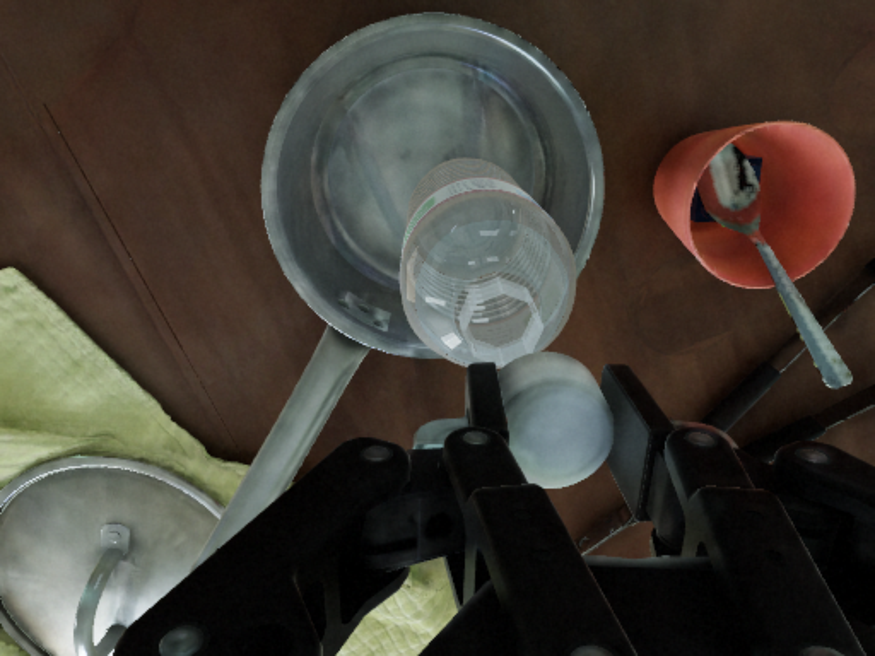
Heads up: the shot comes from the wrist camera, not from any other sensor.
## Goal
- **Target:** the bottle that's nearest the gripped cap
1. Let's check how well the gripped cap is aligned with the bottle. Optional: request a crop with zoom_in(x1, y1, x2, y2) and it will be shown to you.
zoom_in(410, 230, 670, 490)
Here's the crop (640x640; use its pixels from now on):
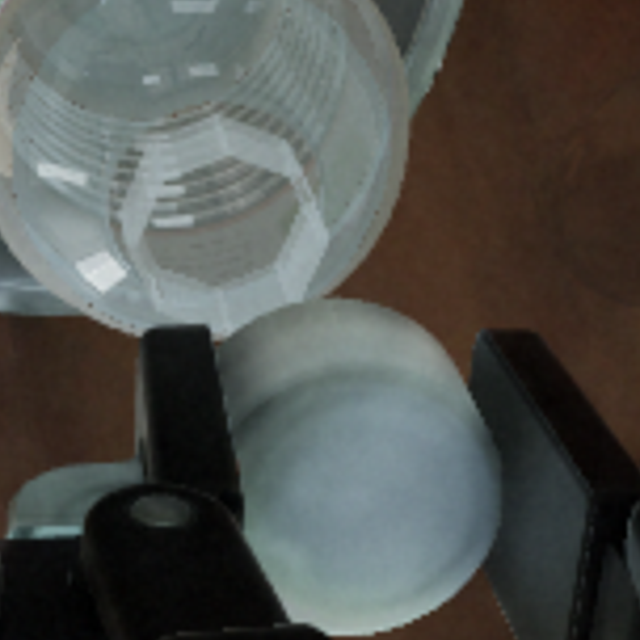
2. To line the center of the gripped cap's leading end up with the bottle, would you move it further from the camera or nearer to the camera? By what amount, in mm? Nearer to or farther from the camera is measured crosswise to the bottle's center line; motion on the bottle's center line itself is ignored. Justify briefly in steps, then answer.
Leading end at (324, 430), bottle at (227, 242)
Gap along the axis ≈ 33.5 mm
Pushed straight on, it lands at (279, 309)
Its miss has a component of 80.3 px further from the camera
Scale that way ≈ 7.62 px/mm
Offset = 80.3 / 7.62 = 10.5 mm
Final answer: nearer, 10.5 mm
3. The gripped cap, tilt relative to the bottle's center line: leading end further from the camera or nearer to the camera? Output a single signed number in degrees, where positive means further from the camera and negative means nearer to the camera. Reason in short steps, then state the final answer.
Leading end at (324, 430)
10 mm back along its center line: (340, 475)
If it were straight, that would be at (340, 475)
The difference has a component of 0.4 px further from the camera
At about 9.01 px/mm, that's 0.4 / 9.01 = 0.0 mm
Its tail end leans asin(0.0 / 10) = 0° that way
Final answer: 0
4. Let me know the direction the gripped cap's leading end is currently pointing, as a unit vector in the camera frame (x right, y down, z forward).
[-0.02, -0.34, 0.94]
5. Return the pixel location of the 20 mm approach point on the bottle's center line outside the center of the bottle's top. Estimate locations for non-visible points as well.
(247, 303)
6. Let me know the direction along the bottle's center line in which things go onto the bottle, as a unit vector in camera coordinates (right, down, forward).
[-0.02, -0.34, 0.94]
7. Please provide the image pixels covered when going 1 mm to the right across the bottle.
8.3
